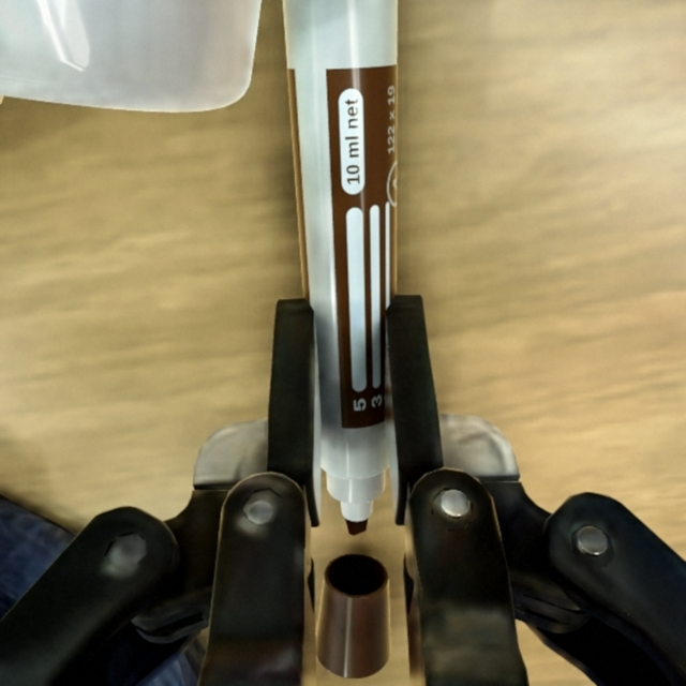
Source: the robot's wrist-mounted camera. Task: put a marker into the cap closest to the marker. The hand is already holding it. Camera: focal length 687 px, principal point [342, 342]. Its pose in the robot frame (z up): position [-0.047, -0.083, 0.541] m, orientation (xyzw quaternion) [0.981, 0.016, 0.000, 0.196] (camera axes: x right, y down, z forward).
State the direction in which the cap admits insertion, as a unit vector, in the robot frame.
[0.00, -1.00, 0.00]
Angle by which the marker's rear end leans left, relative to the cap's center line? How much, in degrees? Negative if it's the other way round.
4
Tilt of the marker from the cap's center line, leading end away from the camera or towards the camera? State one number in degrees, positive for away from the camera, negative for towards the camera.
2
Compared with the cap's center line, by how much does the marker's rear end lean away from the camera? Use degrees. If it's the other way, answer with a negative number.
-2
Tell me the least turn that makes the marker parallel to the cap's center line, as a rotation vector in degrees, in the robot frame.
[-2, 0, -4]
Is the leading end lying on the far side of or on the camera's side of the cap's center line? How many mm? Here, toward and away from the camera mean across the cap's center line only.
4.1 mm to the camera's side
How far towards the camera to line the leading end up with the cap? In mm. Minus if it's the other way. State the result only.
-4.1
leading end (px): [359, 534]
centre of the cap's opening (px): [356, 574]
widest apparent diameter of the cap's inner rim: 59 px
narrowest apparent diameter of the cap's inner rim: 40 px
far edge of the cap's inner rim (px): [357, 554]
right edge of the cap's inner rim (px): [386, 575]
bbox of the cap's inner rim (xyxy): [326, 554, 385, 595]
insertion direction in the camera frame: [-0.03, 0.92, 0.38]
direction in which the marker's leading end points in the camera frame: [0.03, 0.91, 0.41]
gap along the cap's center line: 14.7 mm
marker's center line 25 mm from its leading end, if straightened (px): [363, 436]
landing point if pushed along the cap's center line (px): [356, 586]
